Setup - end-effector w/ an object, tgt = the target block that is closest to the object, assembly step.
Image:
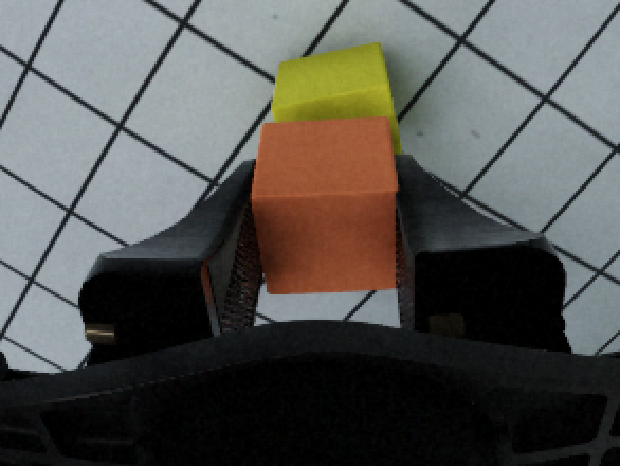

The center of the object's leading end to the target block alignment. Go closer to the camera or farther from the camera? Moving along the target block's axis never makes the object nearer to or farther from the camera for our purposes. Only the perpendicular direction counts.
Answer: Closer

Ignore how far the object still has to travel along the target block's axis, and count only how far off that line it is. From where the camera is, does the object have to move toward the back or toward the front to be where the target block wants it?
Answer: front

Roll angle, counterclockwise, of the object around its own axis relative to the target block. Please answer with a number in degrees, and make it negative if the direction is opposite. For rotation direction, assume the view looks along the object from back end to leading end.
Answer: -9

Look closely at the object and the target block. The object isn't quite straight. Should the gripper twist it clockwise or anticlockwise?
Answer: anticlockwise

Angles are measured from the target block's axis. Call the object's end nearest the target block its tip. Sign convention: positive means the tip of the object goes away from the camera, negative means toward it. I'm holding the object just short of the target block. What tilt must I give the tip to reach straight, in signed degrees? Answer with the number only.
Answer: 5

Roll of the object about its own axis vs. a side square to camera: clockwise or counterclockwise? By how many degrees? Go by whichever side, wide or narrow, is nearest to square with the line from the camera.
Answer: 4 degrees counterclockwise

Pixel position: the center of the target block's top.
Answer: (342, 149)

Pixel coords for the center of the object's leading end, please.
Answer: (328, 168)

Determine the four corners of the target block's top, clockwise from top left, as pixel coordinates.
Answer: (269, 108), (389, 83), (410, 186), (298, 207)

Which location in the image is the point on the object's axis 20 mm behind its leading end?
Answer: (328, 213)

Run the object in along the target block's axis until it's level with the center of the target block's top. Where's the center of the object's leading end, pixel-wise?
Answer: (328, 159)

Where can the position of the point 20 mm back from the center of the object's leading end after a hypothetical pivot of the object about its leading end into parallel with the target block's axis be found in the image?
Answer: (329, 208)
